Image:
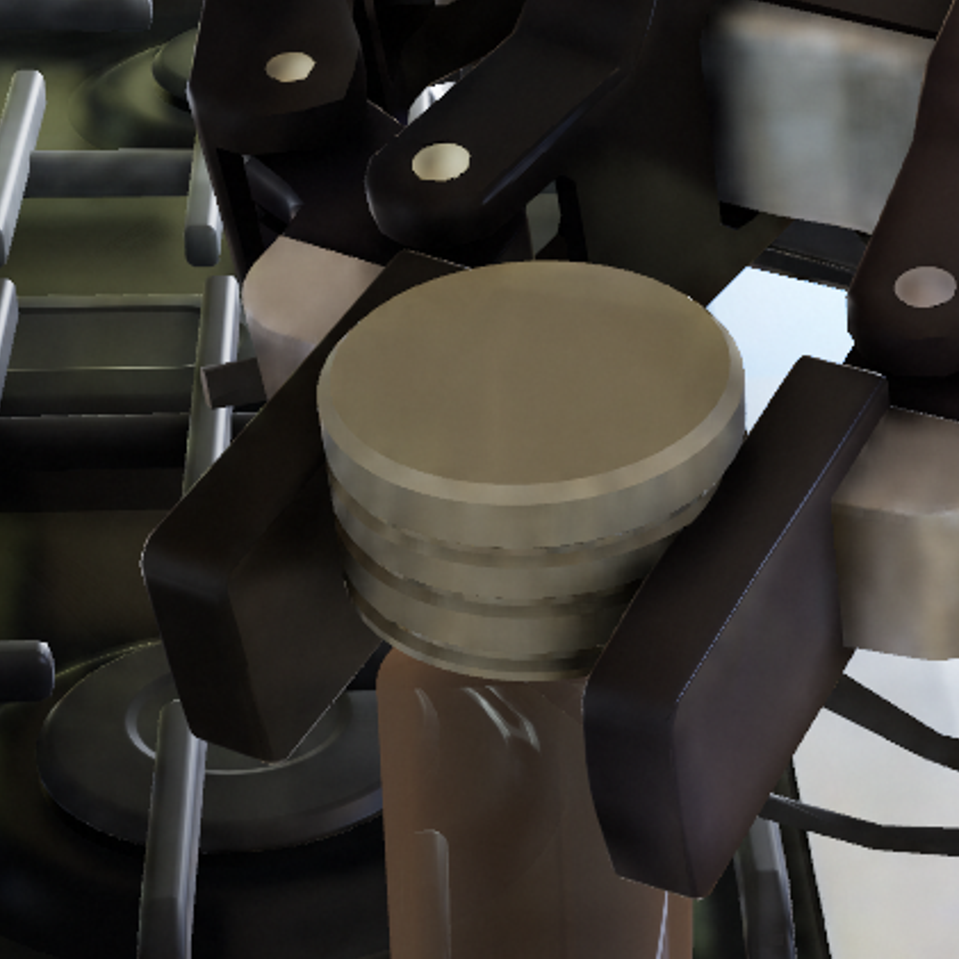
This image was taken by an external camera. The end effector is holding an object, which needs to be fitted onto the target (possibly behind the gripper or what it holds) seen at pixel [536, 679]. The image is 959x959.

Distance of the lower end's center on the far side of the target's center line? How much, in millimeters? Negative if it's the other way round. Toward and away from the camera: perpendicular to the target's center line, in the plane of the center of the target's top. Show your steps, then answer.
Lower end at (548,554), target at (536,679)
Gap along the axis ≈ 12.2 mm
Pushed straight on, it lands at (550,692)
Its miss has a component of 13.0 px nearer to the camera
Scale that way ≈ 6.6 px/mm
Offset = 13.0 / 6.6 = 2.0 mm
Answer: -2.0
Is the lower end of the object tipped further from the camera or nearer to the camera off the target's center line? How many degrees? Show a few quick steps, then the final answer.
If it were straight, the object would be seen about 61° from end-on
It's seen about 53° from end-on
Its rear end leans 61 - 53 = 8° nearer to the camera, so its lower end points further from the camera
Answer: 8 degrees further
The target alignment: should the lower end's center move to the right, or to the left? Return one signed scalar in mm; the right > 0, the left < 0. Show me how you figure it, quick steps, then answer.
Lower end at (548,554), target at (536,679)
Gap along the axis ≈ 12.2 mm
Pushed straight on, it lands at (550,692)
Its miss has a component of 13.7 px to the right
Scale that way ≈ 12.86 px/mm
Offset = 13.7 / 12.86 = 1.1 mm
Answer: -1.1
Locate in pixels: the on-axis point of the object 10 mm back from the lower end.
(538,446)
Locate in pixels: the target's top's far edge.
(535,600)
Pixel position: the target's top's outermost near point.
(538,765)
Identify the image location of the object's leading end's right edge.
(751,543)
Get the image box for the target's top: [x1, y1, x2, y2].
[375, 600, 697, 765]
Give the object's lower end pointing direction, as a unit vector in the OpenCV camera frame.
[-0.01, 0.74, 0.67]
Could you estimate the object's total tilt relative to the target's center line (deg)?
9
